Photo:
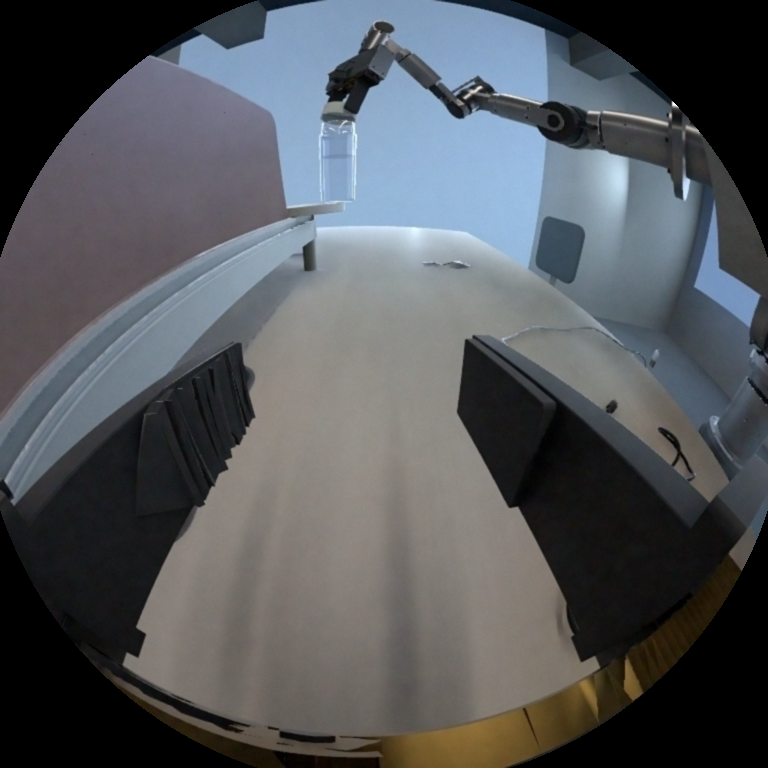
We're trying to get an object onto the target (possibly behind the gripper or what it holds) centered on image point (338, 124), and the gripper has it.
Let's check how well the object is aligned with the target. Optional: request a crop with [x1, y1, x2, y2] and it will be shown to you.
[280, 70, 380, 170]
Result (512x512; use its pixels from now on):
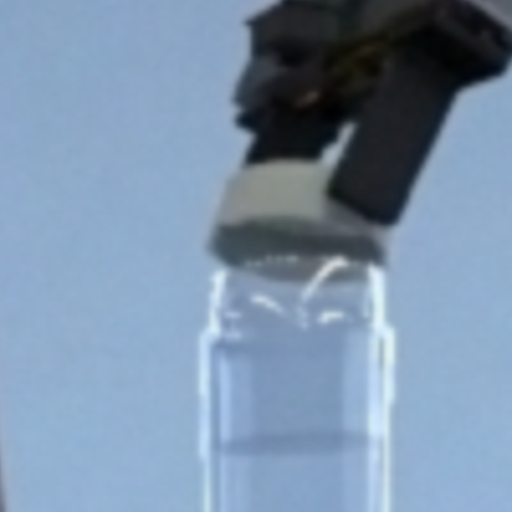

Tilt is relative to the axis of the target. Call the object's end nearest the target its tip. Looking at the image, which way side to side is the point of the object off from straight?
Left

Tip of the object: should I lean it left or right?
Right.

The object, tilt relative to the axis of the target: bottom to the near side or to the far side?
Near side

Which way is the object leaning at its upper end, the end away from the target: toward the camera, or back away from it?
Back away from it
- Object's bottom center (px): (297, 252)
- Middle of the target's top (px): (298, 277)
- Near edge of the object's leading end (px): (301, 217)
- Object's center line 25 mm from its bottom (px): (310, 201)
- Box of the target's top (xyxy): [211, 257, 384, 296]
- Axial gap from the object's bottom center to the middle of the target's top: 12 mm
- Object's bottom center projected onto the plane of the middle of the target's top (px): (297, 278)
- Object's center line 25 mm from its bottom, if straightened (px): (298, 197)
